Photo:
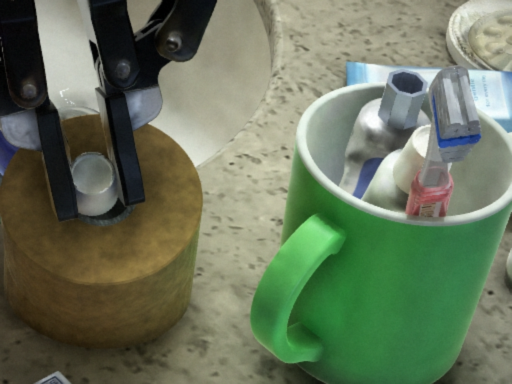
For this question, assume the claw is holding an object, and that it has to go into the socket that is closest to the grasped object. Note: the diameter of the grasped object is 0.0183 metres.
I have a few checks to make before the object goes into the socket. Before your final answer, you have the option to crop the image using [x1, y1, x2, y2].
[30, 130, 160, 260]
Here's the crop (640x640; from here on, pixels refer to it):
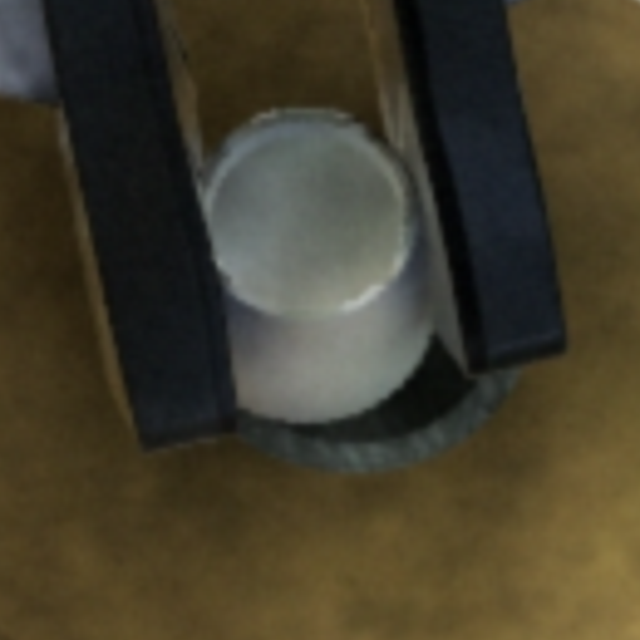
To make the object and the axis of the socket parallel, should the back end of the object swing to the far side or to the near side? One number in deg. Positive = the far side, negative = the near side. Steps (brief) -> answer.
If it were straight, the object would be seen about 32° from end-on
It's seen about 19° from end-on
Its back end leans 32 - 19 = 13° to the near side, so its leading end points to the far side
Final answer: 13
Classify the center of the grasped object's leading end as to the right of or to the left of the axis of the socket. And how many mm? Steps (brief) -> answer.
Leading end at (305, 300), socket at (353, 322)
Gap along the axis ≈ 3.2 mm
Pushed straight in, it lands at (305, 324)
Its miss has a component of 48.4 px left
Scale that way ≈ 14.5 px/mm
Offset = 48.4 / 14.5 = 3.3 mm
Final answer: Left, 3.3 mm
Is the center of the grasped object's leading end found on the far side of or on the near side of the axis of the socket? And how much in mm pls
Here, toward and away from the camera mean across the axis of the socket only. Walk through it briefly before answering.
Leading end at (305, 300), socket at (353, 322)
Gap along the axis ≈ 3.2 mm
Pushed straight in, it lands at (305, 324)
Its miss has a component of 2.6 px to the near side
Scale that way ≈ 12.22 px/mm
Offset = 2.6 / 12.22 = 0.2 mm
Final answer: Near side, 0.2 mm
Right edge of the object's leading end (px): (438, 300)
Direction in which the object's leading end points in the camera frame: [-0.12, 0.33, 0.94]
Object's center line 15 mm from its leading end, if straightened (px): (304, 181)
